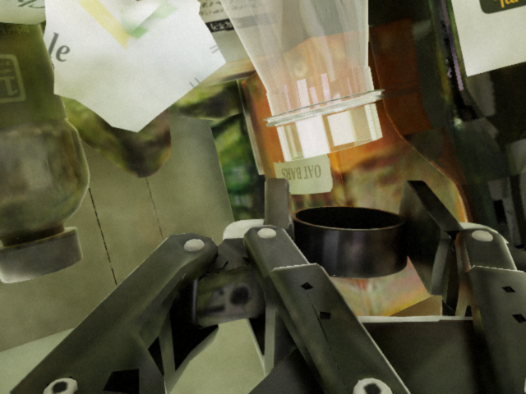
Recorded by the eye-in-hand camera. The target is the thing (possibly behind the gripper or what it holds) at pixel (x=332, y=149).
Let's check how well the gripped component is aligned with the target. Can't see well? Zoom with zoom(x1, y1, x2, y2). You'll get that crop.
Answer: zoom(250, 100, 440, 290)
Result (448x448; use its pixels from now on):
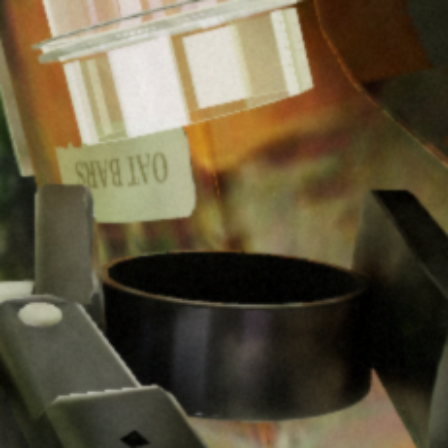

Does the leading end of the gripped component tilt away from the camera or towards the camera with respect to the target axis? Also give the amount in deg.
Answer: 2° towards

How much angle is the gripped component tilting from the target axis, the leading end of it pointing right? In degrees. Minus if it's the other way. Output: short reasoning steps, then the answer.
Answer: Leading end at (231,273)
10 mm back along its center line: (229,342)
If it were straight, that would be at (246,341)
The difference has a component of 17.1 px left
At about 7.13 px/mm, that's 17.1 / 7.13 = 2.4 mm
Its rear end leans asin(2.4 / 10) = 14° that way, so its leading end points right
Final answer: 14

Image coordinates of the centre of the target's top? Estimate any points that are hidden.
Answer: (195,117)

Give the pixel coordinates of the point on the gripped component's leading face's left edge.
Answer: (95,270)

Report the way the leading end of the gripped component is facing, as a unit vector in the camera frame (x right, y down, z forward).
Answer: [0.00, -0.98, -0.18]

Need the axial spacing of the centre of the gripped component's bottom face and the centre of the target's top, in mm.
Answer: 22.3

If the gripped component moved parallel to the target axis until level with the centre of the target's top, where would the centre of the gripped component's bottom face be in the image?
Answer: (196,118)
